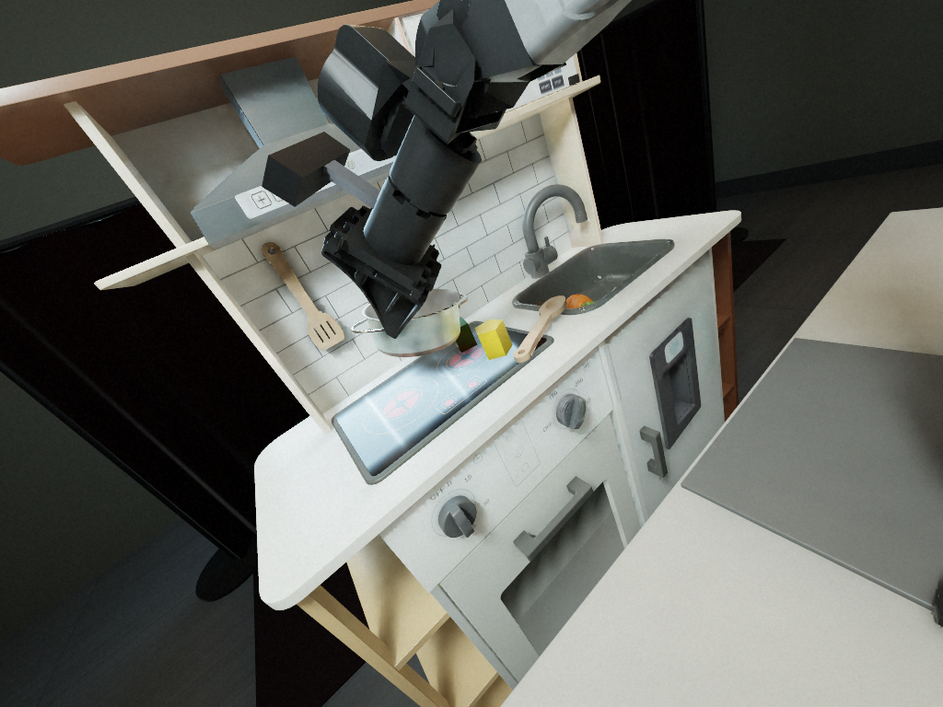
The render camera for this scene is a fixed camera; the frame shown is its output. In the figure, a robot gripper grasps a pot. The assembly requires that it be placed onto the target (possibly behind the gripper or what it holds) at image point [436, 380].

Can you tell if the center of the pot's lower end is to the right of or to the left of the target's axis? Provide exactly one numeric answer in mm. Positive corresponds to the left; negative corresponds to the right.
-5.1
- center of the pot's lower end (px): [419, 340]
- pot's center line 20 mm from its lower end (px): [416, 326]
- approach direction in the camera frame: [0.38, 0.81, 0.44]
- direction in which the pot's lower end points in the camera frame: [0.12, 0.89, 0.43]
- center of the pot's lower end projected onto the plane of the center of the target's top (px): [437, 375]
